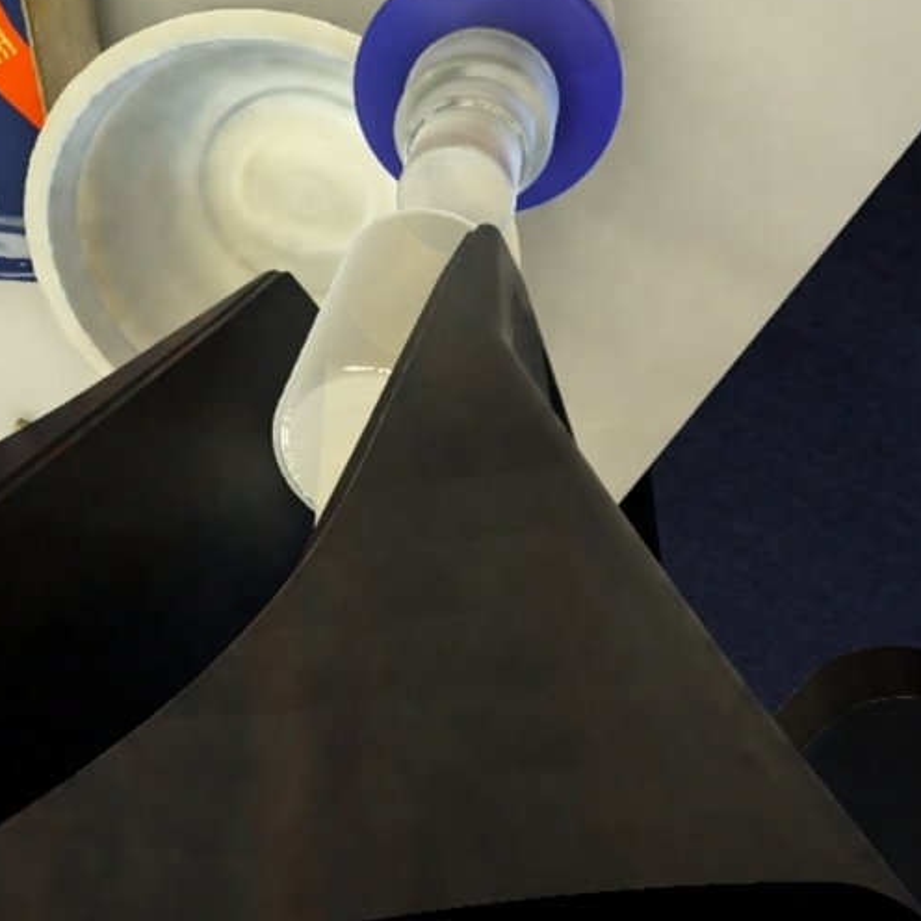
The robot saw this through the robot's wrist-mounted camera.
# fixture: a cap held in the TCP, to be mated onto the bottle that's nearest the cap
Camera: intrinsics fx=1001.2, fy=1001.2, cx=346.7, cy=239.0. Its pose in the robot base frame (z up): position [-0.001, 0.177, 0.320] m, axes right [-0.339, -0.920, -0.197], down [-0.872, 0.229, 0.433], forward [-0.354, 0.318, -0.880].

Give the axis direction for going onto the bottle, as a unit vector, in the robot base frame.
[0.00, 0.00, -1.00]
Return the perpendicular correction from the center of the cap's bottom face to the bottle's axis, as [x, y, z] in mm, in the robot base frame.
[1.3, -1.6, 0.0]
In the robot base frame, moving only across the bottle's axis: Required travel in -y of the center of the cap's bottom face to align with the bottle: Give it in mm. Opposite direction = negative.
+2
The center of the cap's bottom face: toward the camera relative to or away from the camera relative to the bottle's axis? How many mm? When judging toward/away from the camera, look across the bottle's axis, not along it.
away, 2 mm
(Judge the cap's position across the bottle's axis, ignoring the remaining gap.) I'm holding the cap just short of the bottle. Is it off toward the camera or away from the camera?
It's off away from the camera.
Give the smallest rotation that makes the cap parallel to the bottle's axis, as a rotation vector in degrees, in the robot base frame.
[1, 0, 0]
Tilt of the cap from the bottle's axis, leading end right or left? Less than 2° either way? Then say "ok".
ok
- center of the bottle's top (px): (454,202)
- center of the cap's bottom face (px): (426,288)
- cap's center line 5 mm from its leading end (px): (420,308)
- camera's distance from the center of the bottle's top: 14.6 cm
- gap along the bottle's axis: 23 mm
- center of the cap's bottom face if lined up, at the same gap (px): (435,277)
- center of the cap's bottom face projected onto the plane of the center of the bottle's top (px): (446,212)
